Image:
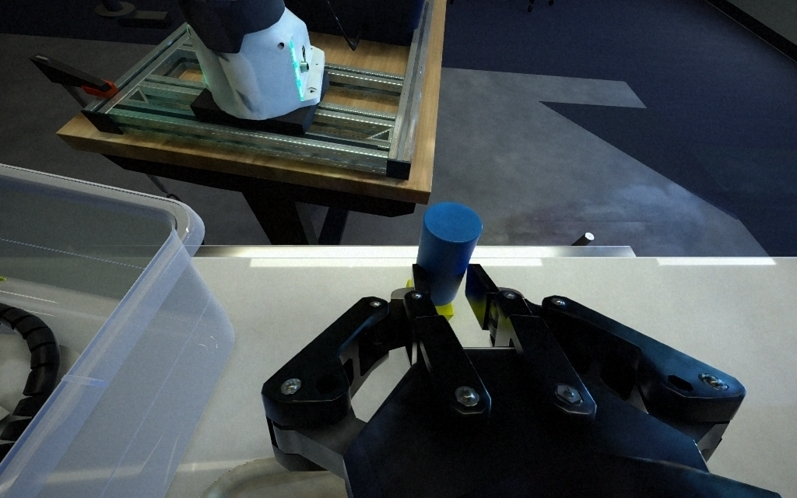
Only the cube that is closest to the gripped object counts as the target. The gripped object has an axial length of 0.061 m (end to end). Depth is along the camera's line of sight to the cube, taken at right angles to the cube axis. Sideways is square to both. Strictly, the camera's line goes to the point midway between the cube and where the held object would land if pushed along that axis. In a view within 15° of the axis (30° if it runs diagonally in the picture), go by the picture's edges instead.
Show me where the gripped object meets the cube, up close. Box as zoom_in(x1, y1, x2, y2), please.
zoom_in(340, 180, 500, 340)
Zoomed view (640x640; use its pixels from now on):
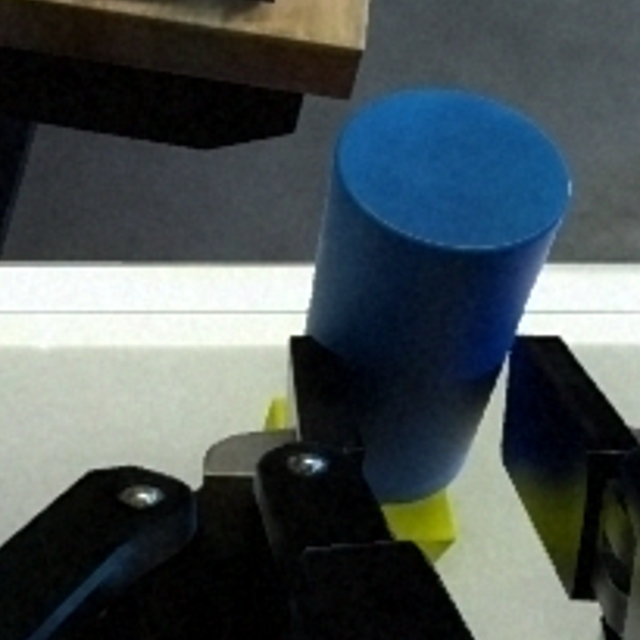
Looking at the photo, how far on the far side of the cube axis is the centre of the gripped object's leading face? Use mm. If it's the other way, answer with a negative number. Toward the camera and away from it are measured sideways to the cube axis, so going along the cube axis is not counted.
5.1
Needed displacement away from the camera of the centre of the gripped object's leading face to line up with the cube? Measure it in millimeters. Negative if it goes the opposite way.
-5.1
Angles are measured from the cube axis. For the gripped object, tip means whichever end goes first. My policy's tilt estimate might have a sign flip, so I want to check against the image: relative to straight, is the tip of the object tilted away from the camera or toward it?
The tip is tilted toward the camera.
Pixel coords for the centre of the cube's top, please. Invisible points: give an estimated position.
(363, 466)
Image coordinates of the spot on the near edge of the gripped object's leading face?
(341, 495)
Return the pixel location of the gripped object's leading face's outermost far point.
(414, 365)
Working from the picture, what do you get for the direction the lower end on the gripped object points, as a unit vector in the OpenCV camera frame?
[-0.07, 0.65, 0.76]
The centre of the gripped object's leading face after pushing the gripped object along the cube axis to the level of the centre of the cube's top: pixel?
(372, 440)
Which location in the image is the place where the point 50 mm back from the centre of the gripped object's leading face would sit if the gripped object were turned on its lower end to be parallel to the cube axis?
(460, 276)
